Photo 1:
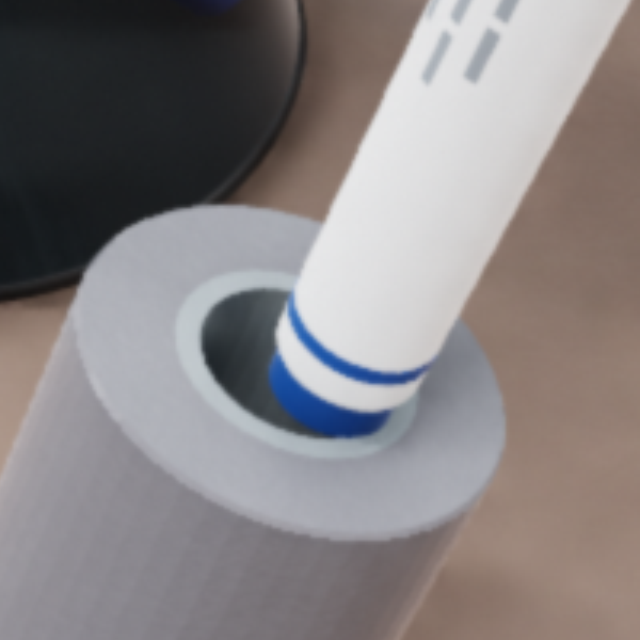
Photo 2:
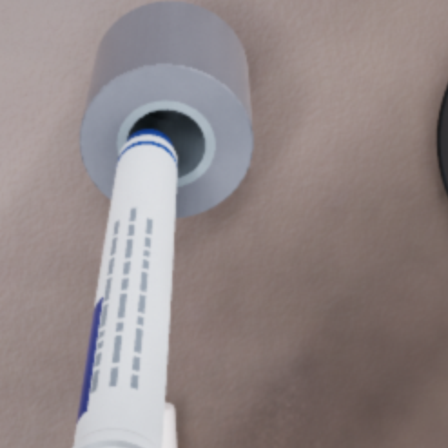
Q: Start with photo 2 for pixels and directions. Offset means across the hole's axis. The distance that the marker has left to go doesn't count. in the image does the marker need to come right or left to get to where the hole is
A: right
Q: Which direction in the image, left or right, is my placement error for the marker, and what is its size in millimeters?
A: Left, 3.8 mm
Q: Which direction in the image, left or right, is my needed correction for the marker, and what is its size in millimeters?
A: Right, 3.8 mm
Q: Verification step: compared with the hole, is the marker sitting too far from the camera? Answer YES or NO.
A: YES
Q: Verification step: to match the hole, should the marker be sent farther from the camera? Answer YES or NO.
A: NO
